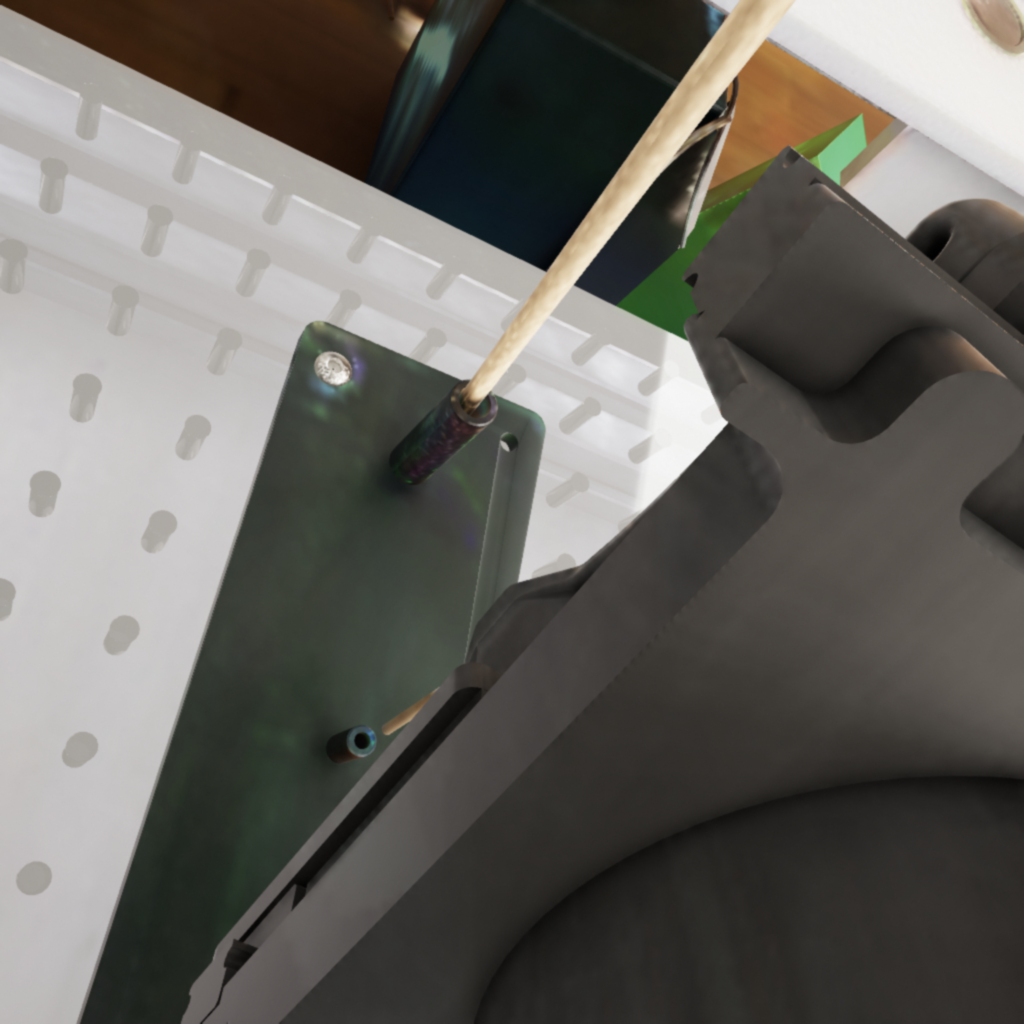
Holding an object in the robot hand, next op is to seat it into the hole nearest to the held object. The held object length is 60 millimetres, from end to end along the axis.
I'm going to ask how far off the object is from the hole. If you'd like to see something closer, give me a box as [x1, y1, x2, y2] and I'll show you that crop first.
[320, 670, 440, 790]
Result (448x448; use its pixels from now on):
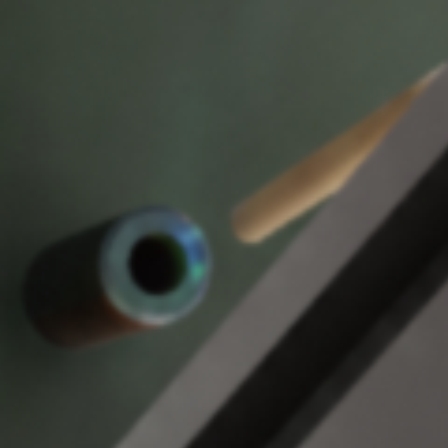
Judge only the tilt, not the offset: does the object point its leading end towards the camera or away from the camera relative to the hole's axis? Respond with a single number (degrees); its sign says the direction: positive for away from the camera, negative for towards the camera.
-9.2
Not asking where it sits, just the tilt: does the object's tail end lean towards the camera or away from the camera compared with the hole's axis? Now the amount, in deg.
9.2° away
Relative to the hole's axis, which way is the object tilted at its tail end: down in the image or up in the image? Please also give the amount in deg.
7.1° up
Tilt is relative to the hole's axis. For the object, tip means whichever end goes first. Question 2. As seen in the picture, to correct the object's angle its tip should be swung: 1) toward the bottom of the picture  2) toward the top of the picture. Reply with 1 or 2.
2
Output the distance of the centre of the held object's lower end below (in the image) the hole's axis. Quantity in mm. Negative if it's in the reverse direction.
-0.4
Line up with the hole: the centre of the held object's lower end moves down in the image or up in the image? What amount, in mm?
0.4 mm down
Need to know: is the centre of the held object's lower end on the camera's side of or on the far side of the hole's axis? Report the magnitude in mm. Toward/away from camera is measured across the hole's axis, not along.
4.6 mm to the far side
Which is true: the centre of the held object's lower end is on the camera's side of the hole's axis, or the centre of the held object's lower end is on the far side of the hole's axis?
Far side
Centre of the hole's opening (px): (157, 264)
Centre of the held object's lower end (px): (246, 223)
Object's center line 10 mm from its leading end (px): (330, 168)
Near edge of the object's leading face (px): (229, 229)
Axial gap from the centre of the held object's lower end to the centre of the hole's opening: 2.5 mm
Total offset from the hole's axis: 4.7 mm
